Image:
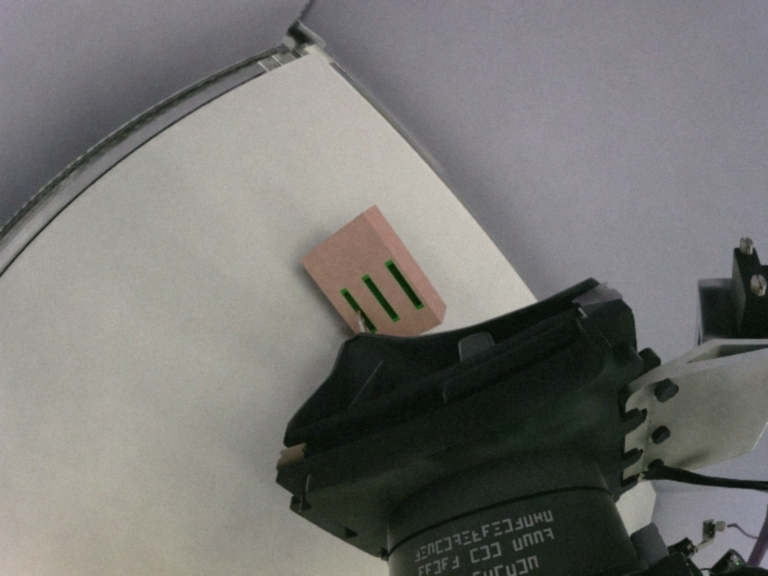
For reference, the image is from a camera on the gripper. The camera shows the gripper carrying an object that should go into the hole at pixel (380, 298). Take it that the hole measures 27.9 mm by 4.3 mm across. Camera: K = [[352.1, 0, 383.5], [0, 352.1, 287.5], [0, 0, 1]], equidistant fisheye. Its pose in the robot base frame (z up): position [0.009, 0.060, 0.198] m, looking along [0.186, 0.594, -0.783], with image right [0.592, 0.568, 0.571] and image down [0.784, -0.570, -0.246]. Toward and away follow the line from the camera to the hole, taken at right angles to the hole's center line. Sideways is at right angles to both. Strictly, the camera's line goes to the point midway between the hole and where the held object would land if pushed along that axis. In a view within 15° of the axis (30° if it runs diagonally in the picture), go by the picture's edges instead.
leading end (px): (364, 324)
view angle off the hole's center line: 32°
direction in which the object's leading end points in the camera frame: [-0.11, -0.42, 0.90]
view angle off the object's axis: 31°
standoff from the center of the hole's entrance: 8.2 mm
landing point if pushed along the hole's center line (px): (368, 317)
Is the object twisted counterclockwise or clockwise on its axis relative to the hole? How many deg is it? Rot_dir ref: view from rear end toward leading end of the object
22° clockwise
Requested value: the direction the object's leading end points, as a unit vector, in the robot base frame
[-0.23, 0.71, -0.67]
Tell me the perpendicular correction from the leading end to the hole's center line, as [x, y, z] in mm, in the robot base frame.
[-5.8, 6.0, 12.9]
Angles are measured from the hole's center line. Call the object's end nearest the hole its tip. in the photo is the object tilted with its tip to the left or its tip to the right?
left
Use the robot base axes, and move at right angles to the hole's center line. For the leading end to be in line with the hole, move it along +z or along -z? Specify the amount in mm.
12.9 mm +z
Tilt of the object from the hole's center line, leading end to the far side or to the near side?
far side
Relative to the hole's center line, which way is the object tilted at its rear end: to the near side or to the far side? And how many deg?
12° to the near side
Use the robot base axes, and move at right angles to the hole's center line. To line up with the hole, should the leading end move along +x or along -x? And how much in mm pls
5.8 mm -x
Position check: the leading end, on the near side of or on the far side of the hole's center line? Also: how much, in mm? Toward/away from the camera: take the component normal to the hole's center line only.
15.4 mm to the far side
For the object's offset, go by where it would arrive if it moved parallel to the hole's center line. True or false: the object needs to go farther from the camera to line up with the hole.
False
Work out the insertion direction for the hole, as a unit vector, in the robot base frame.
[0.00, 0.91, -0.42]
